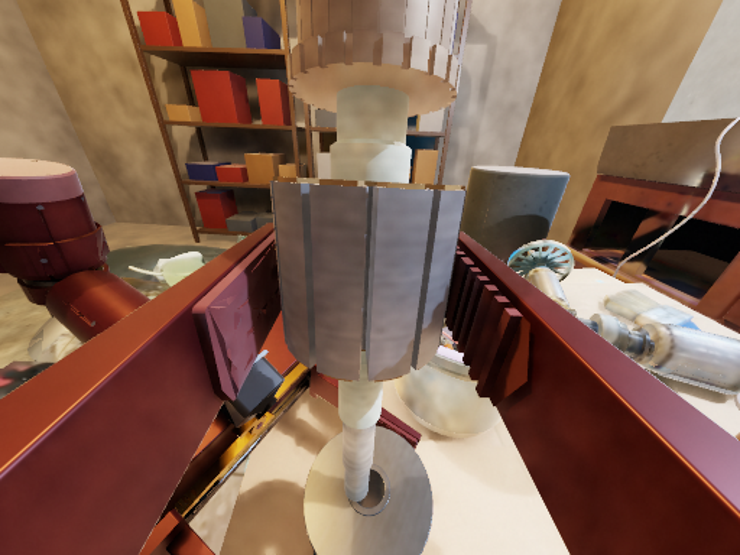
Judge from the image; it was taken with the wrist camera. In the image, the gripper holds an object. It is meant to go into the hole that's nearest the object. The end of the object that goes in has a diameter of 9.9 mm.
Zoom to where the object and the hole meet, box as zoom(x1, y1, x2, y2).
zoom(290, 405, 440, 555)
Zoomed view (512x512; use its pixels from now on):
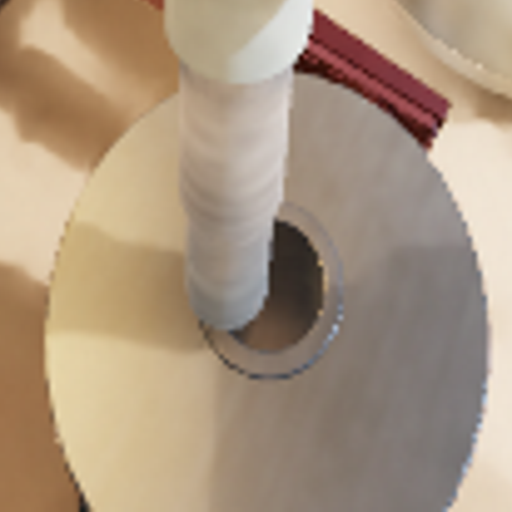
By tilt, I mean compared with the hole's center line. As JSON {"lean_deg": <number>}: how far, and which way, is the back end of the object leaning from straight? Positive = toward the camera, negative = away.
{"lean_deg": -7}
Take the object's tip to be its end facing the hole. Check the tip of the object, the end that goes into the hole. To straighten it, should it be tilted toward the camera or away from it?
Away from it
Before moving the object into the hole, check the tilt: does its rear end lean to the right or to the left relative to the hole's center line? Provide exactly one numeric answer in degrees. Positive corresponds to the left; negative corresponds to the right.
0
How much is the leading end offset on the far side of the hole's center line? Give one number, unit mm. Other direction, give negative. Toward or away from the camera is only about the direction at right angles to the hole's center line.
-2.2
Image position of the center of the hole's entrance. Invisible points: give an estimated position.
[269, 281]
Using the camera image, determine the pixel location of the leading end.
[226, 286]
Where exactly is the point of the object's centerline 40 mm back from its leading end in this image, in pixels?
[236, 51]
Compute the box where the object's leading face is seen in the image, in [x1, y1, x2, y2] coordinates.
[185, 242, 267, 335]
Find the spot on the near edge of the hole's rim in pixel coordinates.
[266, 351]
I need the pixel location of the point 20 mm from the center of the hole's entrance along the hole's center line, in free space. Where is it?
[275, 199]
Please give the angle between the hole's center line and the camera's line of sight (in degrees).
22°
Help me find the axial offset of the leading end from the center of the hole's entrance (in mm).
3.5 mm
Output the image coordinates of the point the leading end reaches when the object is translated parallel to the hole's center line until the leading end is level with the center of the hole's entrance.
[226, 300]
